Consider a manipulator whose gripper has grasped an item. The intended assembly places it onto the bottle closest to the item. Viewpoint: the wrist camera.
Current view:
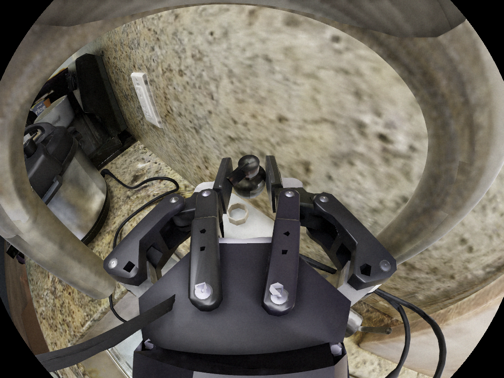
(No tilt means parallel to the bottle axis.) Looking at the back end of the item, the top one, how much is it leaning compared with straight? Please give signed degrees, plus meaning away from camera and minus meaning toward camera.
-10°

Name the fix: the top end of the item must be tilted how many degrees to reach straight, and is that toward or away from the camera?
10 degrees away from the camera

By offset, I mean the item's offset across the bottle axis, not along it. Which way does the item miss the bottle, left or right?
right

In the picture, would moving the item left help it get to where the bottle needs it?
Yes

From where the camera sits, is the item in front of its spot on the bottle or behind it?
behind
